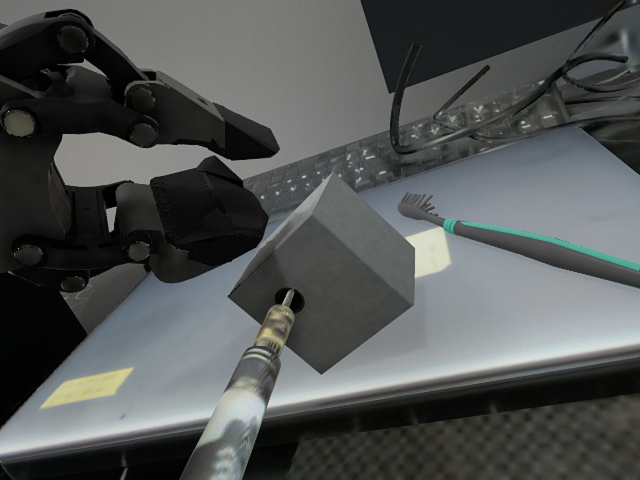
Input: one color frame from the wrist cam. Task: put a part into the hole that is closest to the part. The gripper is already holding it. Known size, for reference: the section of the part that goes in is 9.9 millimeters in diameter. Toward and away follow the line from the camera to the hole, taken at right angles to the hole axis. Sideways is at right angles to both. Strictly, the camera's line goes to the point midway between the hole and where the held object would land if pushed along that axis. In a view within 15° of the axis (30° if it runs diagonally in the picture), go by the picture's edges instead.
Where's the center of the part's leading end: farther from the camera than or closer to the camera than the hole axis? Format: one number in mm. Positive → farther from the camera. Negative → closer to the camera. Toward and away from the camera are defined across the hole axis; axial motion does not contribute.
-9.3

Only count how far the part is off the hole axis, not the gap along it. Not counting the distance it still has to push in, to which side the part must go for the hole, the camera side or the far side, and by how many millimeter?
To the far side, 9.3 mm.

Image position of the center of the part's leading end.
(293,288)

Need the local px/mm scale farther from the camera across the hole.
2.0

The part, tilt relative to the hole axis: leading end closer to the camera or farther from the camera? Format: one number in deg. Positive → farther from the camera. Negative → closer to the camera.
-1

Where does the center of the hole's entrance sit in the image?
(289,300)

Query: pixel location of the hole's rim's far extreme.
(285,310)

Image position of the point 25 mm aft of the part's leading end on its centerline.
(276,325)

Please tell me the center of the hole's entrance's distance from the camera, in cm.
20.6 cm

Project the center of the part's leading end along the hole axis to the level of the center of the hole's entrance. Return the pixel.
(295,283)

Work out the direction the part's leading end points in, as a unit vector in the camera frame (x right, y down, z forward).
[0.18, -0.46, 0.87]
